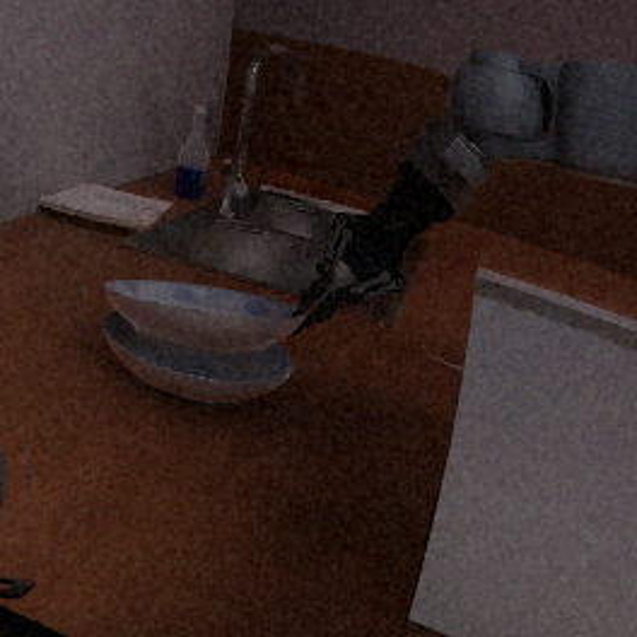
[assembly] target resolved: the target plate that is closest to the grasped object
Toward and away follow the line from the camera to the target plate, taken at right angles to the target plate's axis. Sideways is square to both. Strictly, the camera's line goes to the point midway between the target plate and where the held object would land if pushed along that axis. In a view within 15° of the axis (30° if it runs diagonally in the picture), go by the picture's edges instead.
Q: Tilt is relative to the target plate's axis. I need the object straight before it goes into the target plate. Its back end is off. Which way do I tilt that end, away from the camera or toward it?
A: Toward the camera.
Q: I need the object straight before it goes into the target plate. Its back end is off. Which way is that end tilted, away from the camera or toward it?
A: Away from the camera.
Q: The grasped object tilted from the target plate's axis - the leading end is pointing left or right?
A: Right
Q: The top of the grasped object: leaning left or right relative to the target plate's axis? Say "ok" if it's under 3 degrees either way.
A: Left
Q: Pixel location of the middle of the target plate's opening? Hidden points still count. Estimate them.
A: (199, 341)
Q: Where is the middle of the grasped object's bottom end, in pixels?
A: (199, 339)
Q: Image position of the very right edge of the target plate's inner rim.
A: (291, 364)
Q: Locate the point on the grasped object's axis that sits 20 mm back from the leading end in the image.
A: (202, 319)
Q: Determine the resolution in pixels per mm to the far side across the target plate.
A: 0.3
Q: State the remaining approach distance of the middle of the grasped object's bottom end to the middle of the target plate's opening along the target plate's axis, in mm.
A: Unclear at this size: roughly 0 to 27 mm. A closer look would settle it.
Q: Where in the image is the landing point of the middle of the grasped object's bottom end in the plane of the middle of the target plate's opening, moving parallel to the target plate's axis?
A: (197, 352)
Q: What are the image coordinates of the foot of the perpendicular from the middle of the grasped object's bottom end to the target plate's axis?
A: (201, 329)
